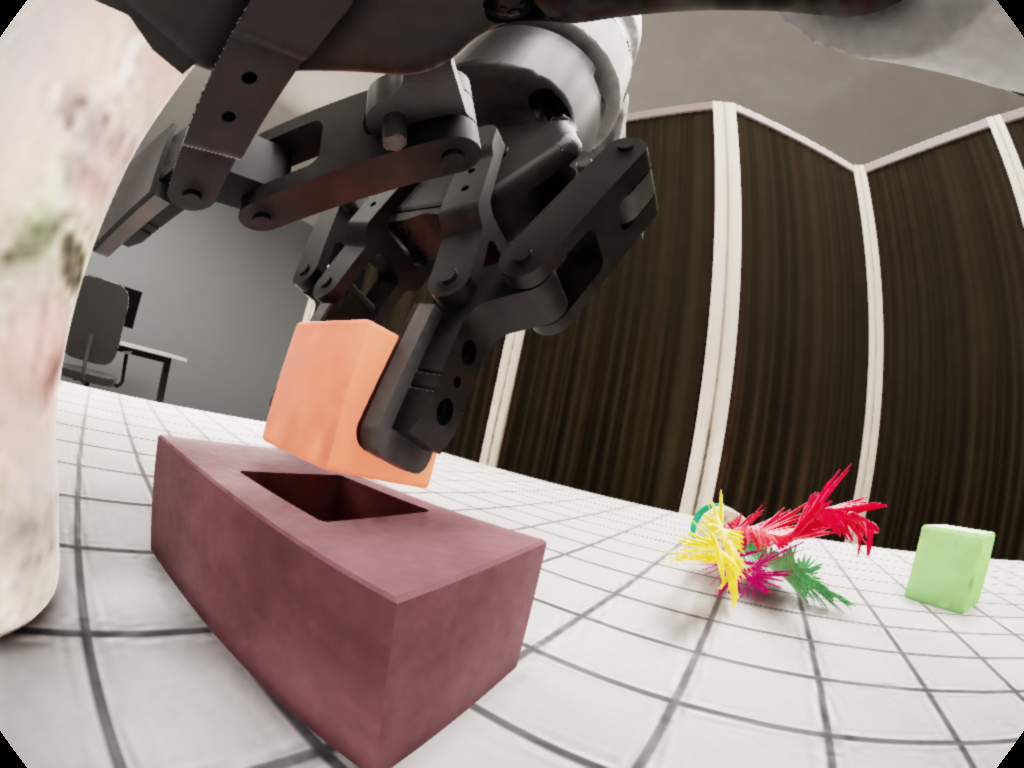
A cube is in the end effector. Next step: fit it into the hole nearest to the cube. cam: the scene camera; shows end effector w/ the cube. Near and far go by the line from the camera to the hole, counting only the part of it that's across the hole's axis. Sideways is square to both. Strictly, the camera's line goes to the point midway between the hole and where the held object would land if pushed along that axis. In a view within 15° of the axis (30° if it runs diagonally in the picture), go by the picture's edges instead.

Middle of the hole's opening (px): (333, 493)
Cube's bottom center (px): (342, 465)
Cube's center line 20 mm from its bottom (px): (361, 395)
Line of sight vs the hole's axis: 76 degrees
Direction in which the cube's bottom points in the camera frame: [-0.23, 0.95, -0.20]
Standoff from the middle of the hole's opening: 8 mm
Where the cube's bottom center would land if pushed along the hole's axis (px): (337, 492)
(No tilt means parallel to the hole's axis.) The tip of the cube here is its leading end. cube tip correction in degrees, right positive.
4
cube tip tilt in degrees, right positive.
-4
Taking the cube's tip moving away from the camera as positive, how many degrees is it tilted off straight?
-5°
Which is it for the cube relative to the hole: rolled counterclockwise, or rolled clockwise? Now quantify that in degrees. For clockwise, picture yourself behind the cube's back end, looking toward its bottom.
7 degrees clockwise
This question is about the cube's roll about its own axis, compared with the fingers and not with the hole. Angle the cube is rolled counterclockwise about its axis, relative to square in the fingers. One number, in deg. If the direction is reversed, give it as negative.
-6
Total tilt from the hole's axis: 6 degrees
